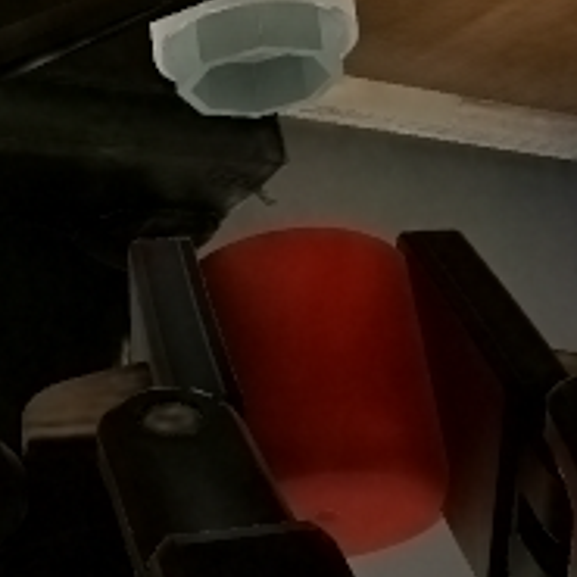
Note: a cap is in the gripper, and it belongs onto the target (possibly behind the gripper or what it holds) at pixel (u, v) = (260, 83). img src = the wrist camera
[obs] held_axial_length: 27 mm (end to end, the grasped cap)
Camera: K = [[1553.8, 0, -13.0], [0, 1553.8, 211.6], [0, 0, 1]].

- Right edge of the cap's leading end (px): (412, 275)
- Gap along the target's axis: 24.7 mm
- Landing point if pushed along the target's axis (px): (262, 89)
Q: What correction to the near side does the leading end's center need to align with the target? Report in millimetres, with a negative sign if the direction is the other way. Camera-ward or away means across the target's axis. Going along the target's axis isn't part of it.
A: +1.7
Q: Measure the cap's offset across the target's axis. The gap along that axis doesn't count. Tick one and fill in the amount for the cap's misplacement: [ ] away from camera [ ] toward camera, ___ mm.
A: Away from camera, 1.7 mm
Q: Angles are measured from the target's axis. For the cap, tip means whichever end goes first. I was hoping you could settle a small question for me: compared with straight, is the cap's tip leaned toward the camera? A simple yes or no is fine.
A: No
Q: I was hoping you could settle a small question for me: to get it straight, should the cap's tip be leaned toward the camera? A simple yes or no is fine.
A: Yes
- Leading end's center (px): (290, 292)
